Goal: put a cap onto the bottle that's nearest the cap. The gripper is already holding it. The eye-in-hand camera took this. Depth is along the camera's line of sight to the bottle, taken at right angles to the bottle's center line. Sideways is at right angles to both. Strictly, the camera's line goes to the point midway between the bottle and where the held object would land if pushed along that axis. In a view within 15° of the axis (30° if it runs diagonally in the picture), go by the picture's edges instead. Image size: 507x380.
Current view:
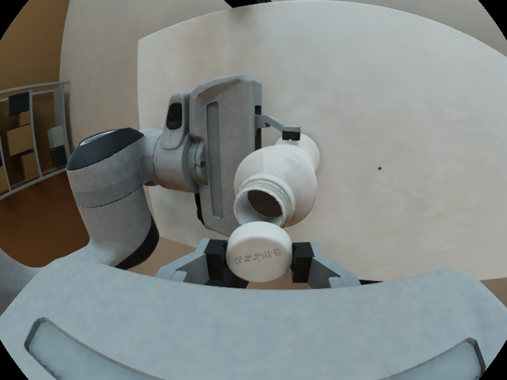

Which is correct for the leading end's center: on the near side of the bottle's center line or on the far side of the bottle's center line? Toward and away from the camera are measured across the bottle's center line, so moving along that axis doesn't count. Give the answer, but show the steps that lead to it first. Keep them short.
Leading end at (259,247), bottle at (258,213)
Gap along the axis ≈ 8.9 mm
Pushed straight on, it lands at (263,239)
Its miss has a component of 19.8 px to the far side
Scale that way ≈ 1.3 px/mm
Offset = 19.8 / 1.3 = 15.2 mm
Answer: far side

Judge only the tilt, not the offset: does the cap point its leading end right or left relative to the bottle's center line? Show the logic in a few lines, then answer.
Leading end at (259,247)
10 mm back along its center line: (259,258)
If it were straight, that would be at (254,257)
The difference has a component of 4.3 px right
At about 1.75 px/mm, that's 4.3 / 1.75 = 2.5 mm
Its tail end leans asin(2.5 / 10) = 14° that way, so its leading end points left
Answer: left
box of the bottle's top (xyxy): [232, 187, 285, 236]
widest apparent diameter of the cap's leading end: 63 px
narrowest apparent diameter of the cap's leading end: 49 px
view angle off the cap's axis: 39 degrees
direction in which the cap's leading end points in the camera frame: [0.06, -0.39, 0.92]
